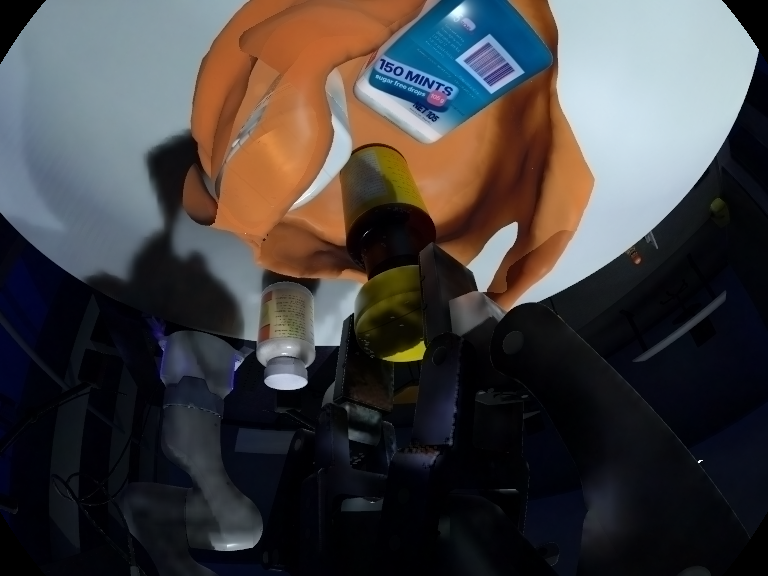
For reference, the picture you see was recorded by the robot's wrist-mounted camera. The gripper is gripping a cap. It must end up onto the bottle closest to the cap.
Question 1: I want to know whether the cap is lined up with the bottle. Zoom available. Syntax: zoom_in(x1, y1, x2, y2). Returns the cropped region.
zoom_in(240, 120, 540, 420)
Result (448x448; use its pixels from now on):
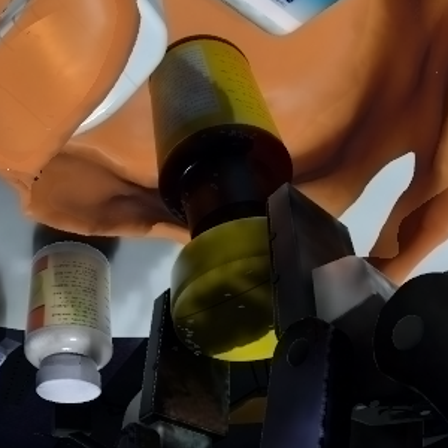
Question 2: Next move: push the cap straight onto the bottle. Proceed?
No. Swing the cap's rear end 2.5 degrees right and 3.3 degrees away from the camera, pivoting on its leading end. Move the cap 22 mm away from the camera. Then push it straight on.
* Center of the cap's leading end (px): (250, 273)
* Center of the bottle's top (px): (240, 235)
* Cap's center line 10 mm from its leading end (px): (256, 306)
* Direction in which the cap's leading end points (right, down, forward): [-0.10, -0.75, 0.65]
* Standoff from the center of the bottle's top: 30 mm
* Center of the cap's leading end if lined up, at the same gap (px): (259, 313)
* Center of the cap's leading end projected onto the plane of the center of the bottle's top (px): (229, 190)
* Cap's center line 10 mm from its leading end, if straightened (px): (258, 306)
